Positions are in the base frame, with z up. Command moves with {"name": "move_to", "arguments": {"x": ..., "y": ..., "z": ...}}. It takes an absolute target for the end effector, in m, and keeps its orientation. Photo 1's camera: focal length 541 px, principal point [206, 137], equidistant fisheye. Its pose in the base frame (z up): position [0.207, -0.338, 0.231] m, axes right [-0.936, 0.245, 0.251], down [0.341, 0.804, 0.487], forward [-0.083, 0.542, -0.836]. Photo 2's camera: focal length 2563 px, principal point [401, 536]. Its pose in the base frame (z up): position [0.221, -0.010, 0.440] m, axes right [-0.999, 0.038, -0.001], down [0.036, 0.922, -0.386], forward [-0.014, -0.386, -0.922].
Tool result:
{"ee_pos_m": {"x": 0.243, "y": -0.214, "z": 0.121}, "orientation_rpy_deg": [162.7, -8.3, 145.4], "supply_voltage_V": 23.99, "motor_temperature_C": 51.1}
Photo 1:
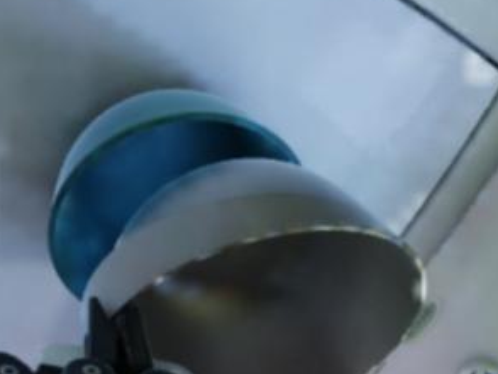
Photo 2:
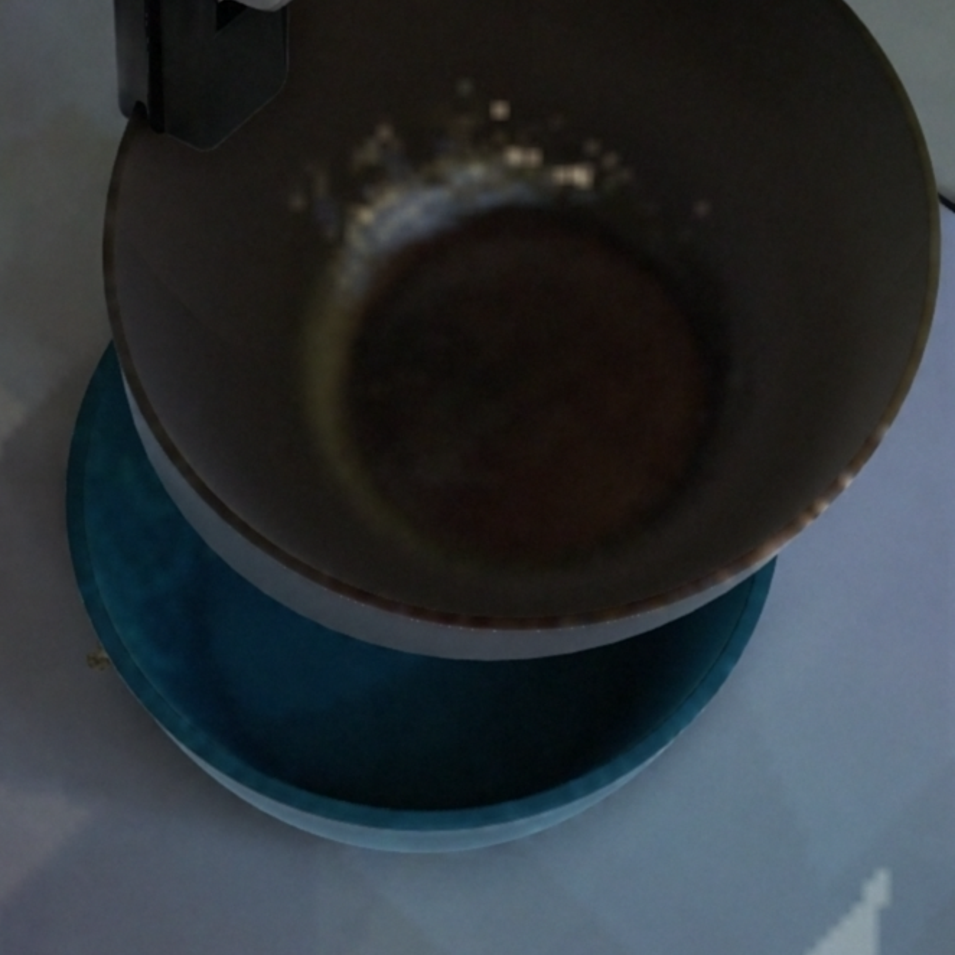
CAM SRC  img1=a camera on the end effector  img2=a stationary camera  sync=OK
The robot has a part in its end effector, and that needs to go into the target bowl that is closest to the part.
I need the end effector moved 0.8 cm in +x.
{"name": "move_to", "arguments": {"x": 0.251, "y": -0.214, "z": 0.121}}
